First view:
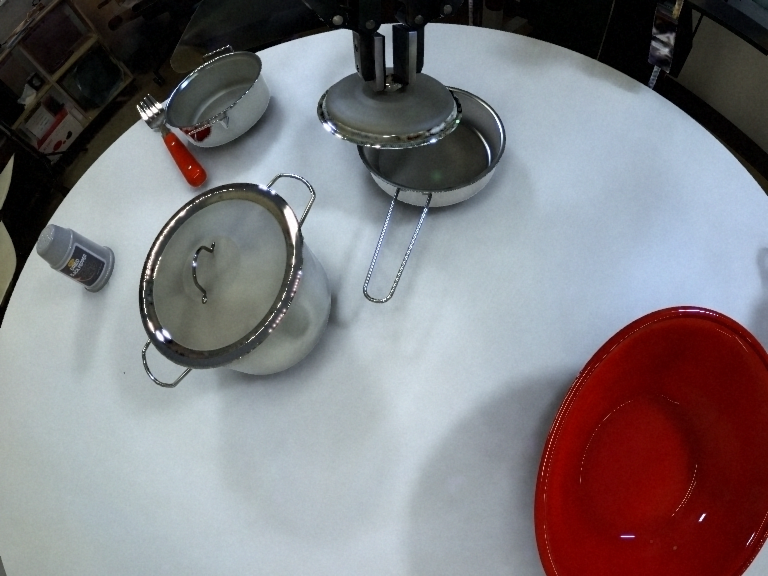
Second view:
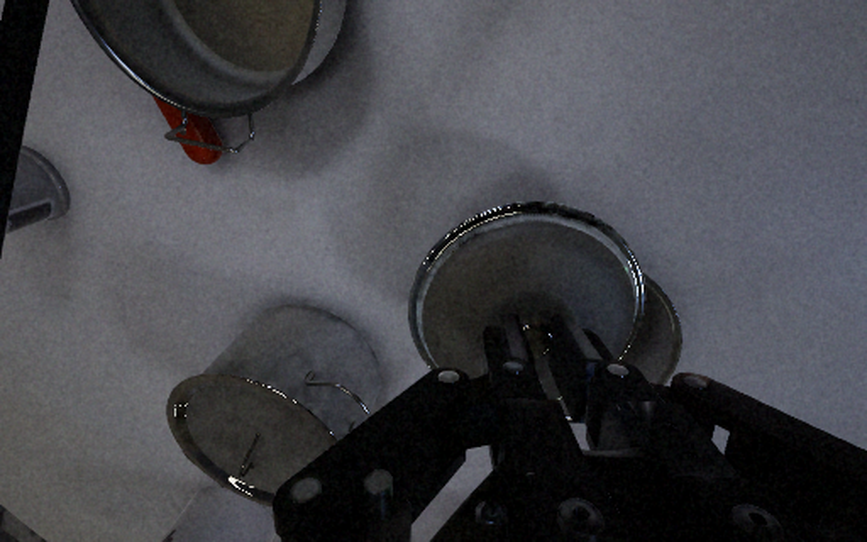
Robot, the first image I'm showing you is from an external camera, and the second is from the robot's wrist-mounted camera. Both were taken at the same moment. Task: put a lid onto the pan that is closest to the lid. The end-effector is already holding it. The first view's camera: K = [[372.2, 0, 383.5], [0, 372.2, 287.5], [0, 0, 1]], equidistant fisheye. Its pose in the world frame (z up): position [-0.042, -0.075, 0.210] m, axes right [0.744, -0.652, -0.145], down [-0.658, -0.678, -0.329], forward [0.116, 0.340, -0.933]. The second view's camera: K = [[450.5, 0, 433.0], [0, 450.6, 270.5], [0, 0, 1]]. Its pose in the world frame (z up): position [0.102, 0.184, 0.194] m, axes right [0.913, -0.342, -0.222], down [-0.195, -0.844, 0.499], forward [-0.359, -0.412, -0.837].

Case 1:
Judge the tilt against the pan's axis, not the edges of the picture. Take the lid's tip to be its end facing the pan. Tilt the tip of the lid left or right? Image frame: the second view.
Right

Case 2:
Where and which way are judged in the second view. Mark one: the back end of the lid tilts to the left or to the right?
right

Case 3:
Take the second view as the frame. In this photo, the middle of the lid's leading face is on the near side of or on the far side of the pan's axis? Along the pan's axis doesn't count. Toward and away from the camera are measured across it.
near side

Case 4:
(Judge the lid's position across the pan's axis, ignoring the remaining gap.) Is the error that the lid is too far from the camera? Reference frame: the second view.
No

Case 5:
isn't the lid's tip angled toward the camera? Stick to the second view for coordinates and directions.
no
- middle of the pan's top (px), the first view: (430, 131)
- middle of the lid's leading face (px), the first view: (389, 104)
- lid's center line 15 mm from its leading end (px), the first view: (390, 85)
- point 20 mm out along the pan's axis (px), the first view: (429, 110)
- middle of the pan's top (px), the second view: (560, 346)
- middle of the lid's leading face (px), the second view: (524, 314)
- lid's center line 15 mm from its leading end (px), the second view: (531, 334)
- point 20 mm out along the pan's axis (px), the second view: (561, 376)
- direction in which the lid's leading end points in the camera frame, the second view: [0.02, -0.43, 0.90]
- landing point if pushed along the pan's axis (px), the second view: (526, 296)
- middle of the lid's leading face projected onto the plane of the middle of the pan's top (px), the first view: (392, 117)

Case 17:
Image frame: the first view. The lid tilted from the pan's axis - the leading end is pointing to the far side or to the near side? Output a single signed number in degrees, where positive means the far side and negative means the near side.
-9

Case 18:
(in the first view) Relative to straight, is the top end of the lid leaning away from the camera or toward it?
It leans 9 degrees away from the camera.
